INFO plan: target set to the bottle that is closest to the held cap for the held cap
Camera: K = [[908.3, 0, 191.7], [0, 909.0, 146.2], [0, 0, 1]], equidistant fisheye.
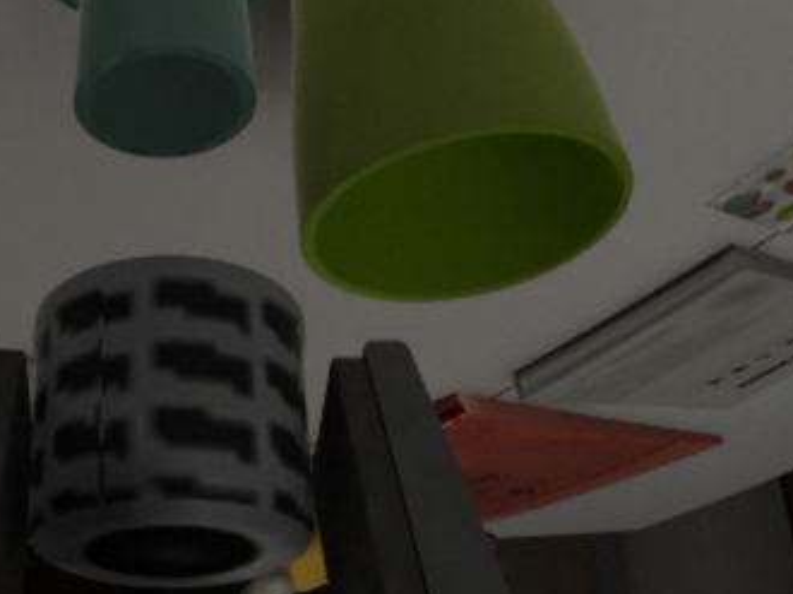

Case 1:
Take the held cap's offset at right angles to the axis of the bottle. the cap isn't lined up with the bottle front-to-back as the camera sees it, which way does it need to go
forward, toward the camera

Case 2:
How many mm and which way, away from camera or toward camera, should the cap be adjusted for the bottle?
6.8 mm toward the camera.

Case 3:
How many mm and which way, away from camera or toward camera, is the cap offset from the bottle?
6.8 mm away from the camera.

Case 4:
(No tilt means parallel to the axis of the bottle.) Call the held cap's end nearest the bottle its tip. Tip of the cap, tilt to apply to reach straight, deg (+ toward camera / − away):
8.3°

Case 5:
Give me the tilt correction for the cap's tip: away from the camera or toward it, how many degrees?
Toward the camera, 8.3°
